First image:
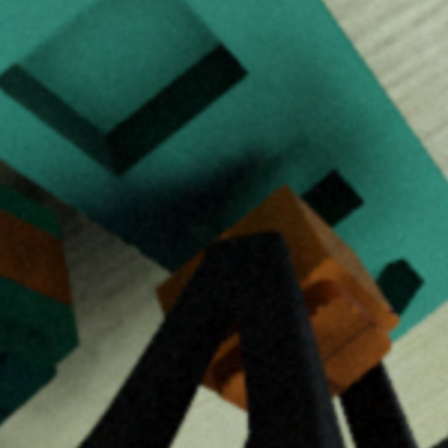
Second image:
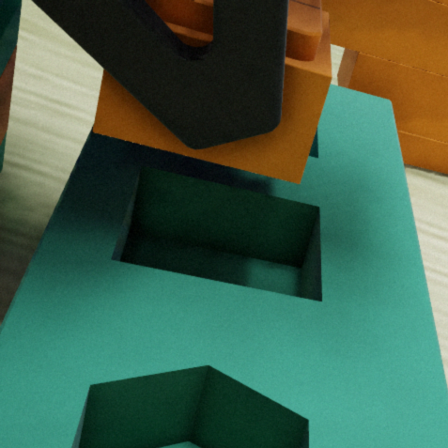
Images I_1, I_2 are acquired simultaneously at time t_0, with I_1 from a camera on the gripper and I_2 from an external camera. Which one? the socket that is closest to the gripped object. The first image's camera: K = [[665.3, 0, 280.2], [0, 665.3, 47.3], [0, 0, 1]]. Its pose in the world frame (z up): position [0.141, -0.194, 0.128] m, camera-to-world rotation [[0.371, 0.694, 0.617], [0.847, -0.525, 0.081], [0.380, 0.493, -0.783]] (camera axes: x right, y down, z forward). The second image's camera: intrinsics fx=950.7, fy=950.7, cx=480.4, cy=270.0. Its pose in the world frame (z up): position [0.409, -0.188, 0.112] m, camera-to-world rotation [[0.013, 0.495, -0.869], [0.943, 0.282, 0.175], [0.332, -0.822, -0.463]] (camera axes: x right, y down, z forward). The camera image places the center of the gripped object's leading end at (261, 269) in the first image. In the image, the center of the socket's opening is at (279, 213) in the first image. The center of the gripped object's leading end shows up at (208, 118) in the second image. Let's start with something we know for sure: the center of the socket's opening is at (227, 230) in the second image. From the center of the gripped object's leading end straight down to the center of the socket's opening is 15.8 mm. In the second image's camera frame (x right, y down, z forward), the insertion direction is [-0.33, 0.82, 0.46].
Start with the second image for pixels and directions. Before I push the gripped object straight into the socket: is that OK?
Not yet. Shift the gripped object 7 mm right and 8 mm to the near side. Then guide it straight in.
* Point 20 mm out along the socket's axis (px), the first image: (316, 280)
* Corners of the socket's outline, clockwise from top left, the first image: (182, 226), (302, 132), (365, 202), (260, 285)
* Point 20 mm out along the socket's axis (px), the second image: (252, 126)
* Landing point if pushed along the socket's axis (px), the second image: (190, 198)
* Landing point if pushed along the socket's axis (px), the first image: (236, 215)

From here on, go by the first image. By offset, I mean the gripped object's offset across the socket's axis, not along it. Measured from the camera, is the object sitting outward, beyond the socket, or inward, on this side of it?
Inward
